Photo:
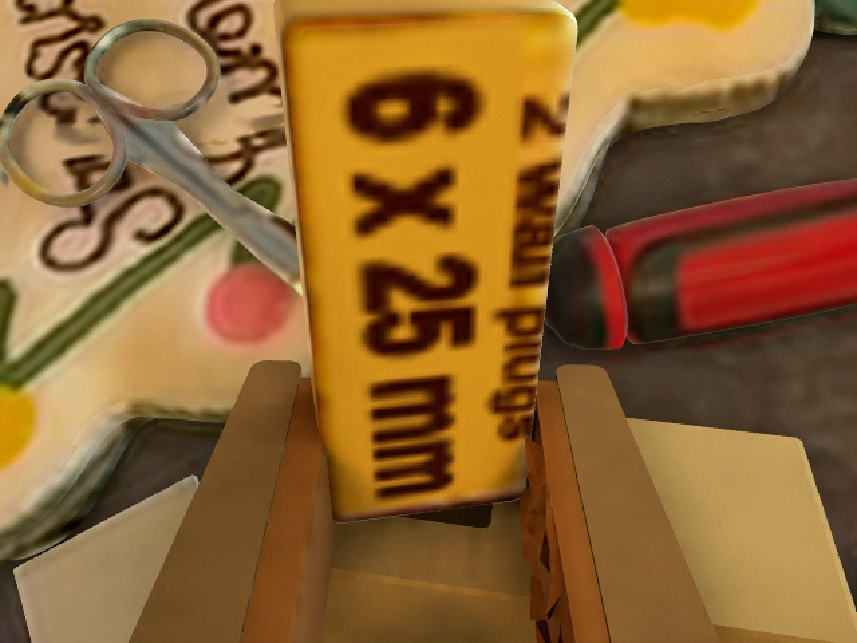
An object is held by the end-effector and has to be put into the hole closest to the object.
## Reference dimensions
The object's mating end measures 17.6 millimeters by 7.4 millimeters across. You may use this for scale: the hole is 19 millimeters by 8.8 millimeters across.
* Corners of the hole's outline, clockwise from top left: [312, 434], [498, 458], [490, 529], [285, 501]
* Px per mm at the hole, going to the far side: 7.9
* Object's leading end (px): [420, 485]
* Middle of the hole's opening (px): [395, 479]
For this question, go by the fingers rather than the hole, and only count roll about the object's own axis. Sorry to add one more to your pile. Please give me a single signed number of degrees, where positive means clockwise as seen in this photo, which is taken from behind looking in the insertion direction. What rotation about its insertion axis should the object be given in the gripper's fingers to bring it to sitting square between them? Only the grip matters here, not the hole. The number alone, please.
11
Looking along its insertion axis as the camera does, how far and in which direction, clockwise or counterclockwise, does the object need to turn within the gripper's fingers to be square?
It needs to turn 11° clockwise in the fingers.
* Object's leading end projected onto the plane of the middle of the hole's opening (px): [420, 509]
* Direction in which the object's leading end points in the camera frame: [-0.02, 0.81, 0.59]
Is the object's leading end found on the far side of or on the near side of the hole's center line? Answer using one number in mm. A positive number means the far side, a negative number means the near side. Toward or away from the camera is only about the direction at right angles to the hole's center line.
-3.7
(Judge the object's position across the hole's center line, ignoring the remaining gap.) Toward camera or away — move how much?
3.7 mm away from the camera.
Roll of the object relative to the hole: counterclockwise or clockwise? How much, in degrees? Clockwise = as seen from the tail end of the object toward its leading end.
20° counterclockwise
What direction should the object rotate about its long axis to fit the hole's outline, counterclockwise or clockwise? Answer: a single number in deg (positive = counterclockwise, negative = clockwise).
-20
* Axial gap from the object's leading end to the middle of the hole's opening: 3.2 mm
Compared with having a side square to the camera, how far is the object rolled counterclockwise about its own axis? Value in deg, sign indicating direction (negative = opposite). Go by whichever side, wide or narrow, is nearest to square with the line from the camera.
11
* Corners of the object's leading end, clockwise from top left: [319, 467], [504, 444], [526, 503], [325, 531]
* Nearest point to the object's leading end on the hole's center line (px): [395, 455]
